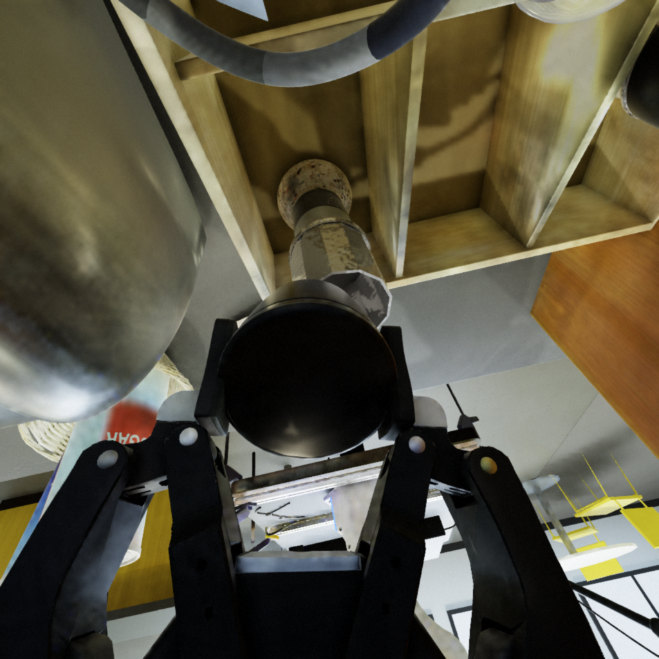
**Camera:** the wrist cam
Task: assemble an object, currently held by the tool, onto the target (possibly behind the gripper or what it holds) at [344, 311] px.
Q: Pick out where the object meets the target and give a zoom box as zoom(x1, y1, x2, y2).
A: zoom(170, 250, 440, 520)
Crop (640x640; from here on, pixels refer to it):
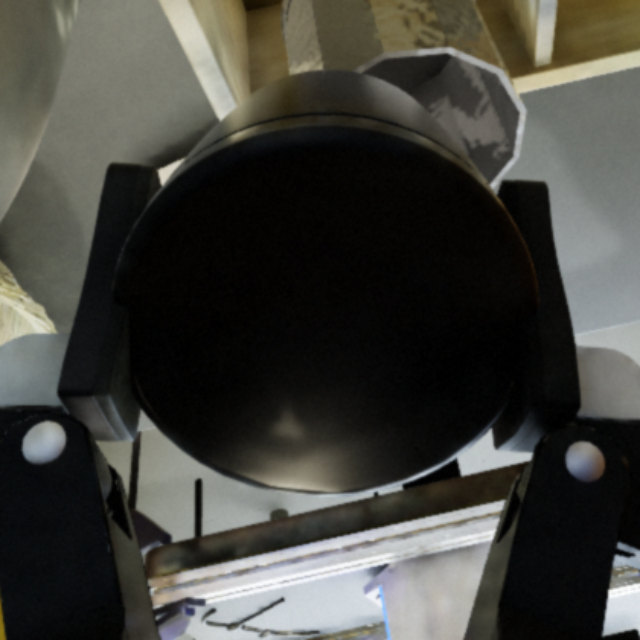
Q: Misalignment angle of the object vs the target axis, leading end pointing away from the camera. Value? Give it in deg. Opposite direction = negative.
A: 23
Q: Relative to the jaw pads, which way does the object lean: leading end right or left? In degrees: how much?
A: 1° left
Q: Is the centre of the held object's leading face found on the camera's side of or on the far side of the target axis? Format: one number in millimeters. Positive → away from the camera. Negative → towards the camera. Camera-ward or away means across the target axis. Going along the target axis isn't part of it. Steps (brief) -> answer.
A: Leading end at (330, 193), target at (413, 146)
Gap along the axis ≈ 12.5 mm
Pushed straight on, it lands at (324, 152)
Its miss has a component of 12.9 px towards the camera
Scale that way ≈ 3.56 px/mm
Offset = 12.9 / 3.56 = 3.6 mm
Answer: -3.6
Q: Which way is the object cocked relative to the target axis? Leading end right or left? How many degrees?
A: 1° right
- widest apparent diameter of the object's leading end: 254 px
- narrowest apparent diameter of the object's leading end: 235 px
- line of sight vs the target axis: 42°
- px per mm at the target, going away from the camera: 3.5
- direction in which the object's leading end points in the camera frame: [-0.06, -0.37, 0.93]
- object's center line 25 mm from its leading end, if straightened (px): (345, 291)
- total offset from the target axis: 18.9 mm
